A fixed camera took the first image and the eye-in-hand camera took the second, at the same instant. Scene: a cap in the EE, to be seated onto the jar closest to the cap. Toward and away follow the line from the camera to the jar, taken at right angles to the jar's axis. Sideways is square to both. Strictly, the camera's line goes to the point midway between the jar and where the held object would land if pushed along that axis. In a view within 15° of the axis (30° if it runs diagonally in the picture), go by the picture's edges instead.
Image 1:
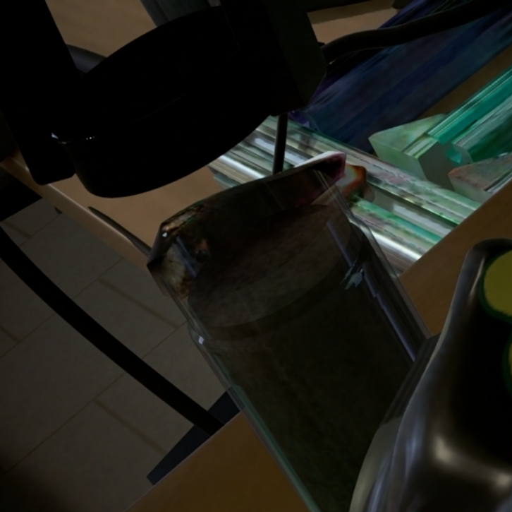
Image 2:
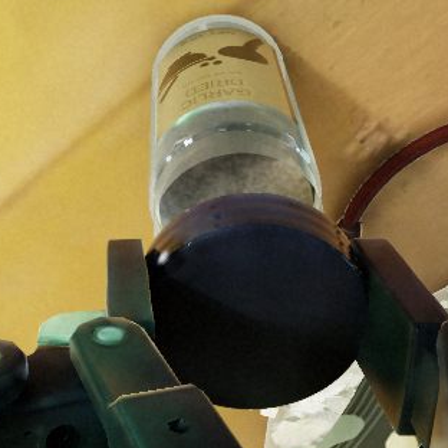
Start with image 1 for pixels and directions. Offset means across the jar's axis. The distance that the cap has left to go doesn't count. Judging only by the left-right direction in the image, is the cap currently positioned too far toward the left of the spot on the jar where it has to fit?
No
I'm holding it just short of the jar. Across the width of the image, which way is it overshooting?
To the right.
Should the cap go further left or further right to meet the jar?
left
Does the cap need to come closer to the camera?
Yes.
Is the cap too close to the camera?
No.
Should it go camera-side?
Yes.
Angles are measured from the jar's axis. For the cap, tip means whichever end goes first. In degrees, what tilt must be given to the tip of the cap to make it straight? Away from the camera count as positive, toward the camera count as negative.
+2°
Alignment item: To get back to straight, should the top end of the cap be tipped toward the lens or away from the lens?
The top end should be tipped 2° toward the lens.
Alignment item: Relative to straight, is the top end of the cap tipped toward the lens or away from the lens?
The top end is tipped 2° away from the lens.
